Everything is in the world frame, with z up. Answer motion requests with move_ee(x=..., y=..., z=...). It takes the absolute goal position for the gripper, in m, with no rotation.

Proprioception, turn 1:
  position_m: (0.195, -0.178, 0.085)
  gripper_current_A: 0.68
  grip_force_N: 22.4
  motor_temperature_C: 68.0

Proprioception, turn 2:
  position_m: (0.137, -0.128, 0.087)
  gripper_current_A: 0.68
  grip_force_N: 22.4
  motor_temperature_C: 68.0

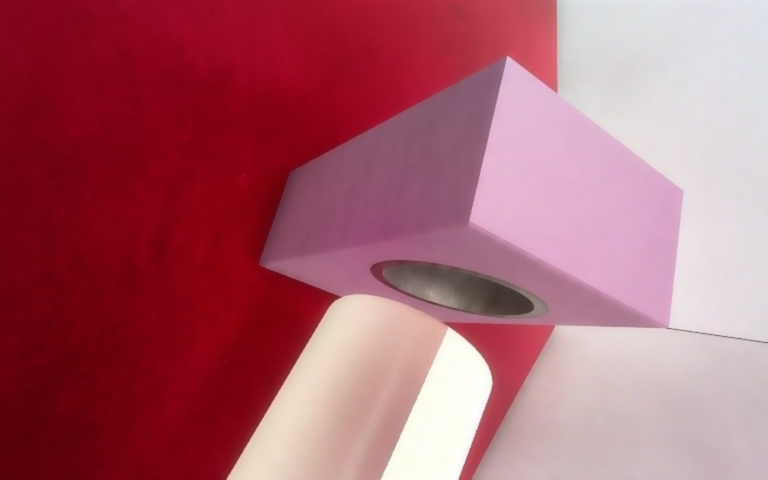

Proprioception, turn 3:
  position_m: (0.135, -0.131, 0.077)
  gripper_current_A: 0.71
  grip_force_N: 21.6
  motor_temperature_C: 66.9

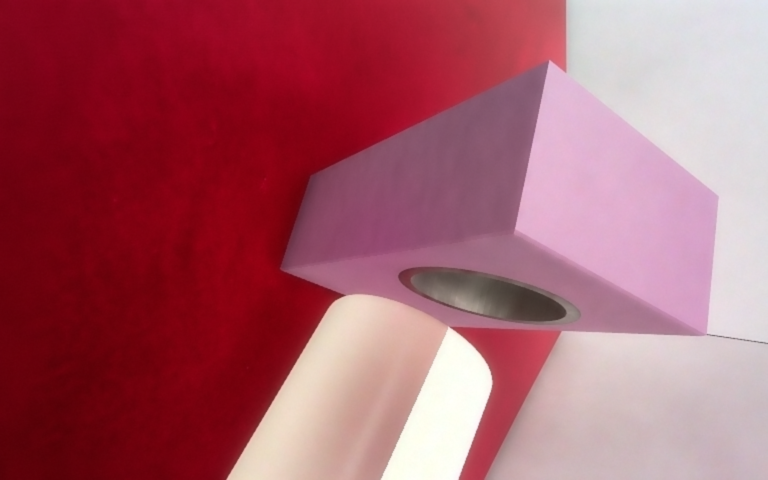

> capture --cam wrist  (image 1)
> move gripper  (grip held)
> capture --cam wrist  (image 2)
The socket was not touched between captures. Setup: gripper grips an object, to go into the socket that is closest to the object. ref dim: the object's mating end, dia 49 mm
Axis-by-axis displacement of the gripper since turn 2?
(-0.002, -0.003, -0.010)
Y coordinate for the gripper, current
-0.131 m
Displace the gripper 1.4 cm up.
move_ee(x=0.135, y=-0.131, z=0.091)
